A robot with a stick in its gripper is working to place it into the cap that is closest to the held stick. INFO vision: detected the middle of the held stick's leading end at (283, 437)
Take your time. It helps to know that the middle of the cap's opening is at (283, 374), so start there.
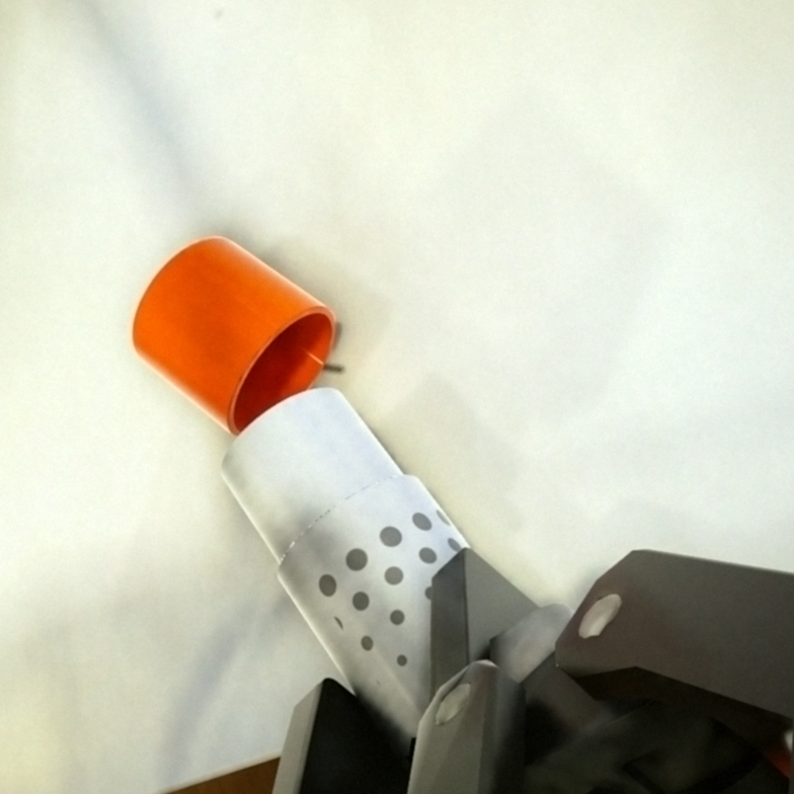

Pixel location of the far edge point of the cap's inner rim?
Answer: (304, 392)

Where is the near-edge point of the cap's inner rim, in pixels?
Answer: (260, 354)

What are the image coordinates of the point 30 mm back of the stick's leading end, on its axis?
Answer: (389, 585)

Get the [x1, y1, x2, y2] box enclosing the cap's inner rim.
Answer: [233, 312, 332, 433]

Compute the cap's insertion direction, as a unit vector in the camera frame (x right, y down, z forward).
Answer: [-0.74, -0.56, 0.38]

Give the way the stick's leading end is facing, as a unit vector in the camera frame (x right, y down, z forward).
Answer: [-0.54, -0.73, 0.42]

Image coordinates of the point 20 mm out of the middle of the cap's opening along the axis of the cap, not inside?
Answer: (373, 441)

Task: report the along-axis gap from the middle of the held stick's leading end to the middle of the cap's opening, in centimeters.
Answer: 1.0 cm

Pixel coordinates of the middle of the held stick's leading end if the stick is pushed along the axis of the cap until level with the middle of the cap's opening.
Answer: (241, 404)

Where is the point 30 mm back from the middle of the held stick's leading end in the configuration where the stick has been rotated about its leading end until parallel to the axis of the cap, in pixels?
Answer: (428, 550)

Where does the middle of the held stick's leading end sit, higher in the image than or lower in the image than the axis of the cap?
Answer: lower

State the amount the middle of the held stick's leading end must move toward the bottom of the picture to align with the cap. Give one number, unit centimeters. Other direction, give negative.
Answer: -0.8

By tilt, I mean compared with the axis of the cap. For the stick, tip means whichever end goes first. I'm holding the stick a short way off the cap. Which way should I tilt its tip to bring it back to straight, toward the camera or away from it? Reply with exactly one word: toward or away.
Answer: toward

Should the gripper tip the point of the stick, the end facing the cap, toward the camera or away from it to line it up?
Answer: Toward the camera

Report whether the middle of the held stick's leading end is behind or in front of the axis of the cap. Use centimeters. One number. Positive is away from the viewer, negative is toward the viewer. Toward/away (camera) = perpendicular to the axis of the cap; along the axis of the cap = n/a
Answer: -0.7

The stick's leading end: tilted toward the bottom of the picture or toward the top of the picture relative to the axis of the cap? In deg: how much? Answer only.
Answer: up, 15.0°

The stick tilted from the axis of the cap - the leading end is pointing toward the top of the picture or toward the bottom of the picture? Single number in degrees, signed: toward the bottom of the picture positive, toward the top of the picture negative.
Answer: -15.0
